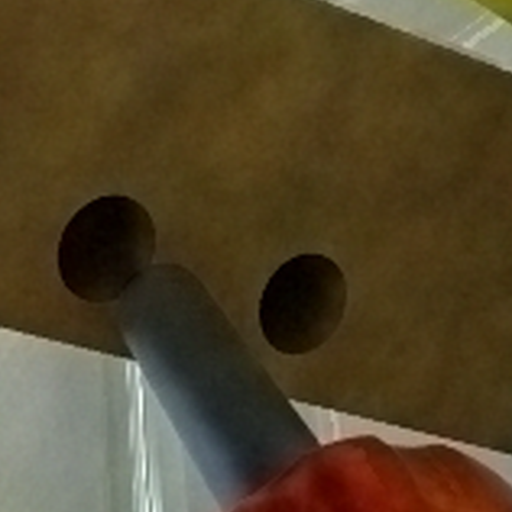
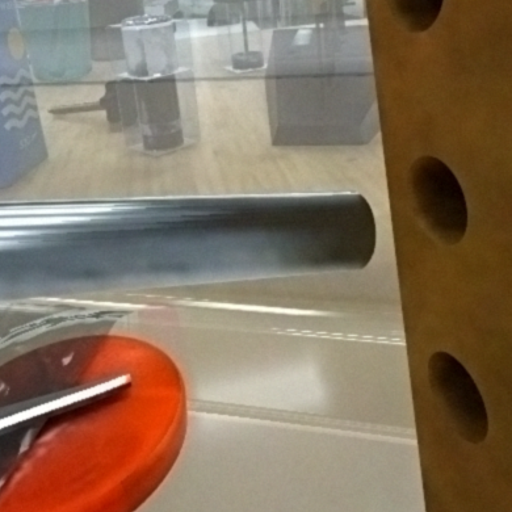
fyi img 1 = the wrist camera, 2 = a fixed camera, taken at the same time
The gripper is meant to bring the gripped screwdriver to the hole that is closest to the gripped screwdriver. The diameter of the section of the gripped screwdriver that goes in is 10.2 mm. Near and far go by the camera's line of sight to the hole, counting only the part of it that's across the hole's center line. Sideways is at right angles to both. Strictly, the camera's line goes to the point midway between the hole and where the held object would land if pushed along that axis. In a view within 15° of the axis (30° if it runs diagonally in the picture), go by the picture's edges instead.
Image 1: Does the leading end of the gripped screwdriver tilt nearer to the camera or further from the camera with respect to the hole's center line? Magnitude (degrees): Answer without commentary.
further, 9.4°
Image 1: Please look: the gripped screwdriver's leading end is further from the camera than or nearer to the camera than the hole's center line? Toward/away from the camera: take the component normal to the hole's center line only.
further
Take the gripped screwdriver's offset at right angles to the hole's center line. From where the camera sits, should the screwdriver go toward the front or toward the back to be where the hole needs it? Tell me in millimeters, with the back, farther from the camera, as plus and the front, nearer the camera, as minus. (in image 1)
-1.7 mm
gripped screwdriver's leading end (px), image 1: (160, 307)
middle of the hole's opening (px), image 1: (107, 248)
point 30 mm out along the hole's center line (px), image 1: (242, 376)
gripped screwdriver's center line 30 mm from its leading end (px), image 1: (257, 456)
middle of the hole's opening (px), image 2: (435, 200)
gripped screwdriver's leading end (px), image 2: (358, 229)
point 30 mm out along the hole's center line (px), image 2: (228, 261)
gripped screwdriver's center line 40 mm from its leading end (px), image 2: (26, 249)
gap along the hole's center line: 11.7 mm
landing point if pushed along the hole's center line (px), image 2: (430, 208)
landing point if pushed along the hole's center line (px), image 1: (112, 261)
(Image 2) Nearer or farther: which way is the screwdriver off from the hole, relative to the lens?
Farther
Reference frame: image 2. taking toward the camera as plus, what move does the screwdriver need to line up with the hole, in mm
+1.7 mm
